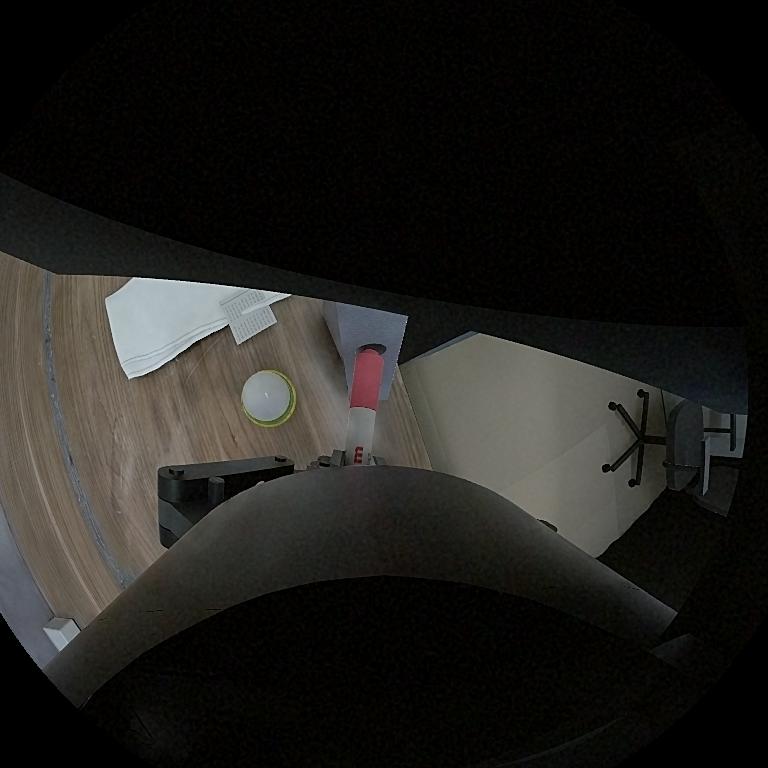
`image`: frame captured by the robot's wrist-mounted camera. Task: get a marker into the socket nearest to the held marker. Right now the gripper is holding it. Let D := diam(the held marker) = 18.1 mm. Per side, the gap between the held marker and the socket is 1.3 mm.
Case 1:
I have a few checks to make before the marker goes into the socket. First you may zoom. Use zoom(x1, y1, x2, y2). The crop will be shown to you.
zoom(290, 310, 460, 480)
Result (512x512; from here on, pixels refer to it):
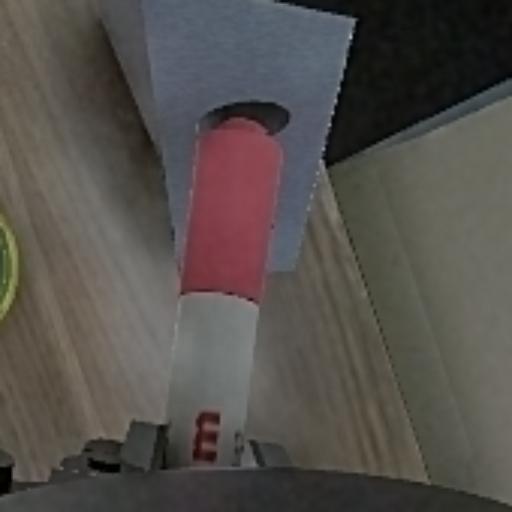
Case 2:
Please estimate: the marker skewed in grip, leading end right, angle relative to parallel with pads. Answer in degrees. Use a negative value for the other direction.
-2
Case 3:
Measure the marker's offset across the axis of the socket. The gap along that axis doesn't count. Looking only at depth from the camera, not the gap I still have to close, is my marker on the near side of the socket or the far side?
It's on the near side.
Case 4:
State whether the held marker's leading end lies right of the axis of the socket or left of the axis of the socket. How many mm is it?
0.2 mm left
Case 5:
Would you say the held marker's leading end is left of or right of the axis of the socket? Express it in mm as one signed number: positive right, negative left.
-0.2
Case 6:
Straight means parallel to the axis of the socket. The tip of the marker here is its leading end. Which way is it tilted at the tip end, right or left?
right
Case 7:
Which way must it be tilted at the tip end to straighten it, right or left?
left
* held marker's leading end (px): (243, 127)
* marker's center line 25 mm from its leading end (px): (228, 238)
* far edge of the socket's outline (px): (246, 142)
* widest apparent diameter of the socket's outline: 95 px
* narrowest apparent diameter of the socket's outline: 41 px
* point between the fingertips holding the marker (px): (198, 494)
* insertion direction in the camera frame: [-0.14, -0.93, 0.33]
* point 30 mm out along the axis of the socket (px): (261, 254)
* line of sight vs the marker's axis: 64°
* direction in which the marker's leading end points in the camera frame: [0.11, -0.93, 0.34]
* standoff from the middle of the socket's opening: 3.1 mm
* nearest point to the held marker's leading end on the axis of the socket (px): (245, 136)
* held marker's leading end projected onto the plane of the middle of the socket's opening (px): (241, 114)
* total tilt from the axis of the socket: 14°
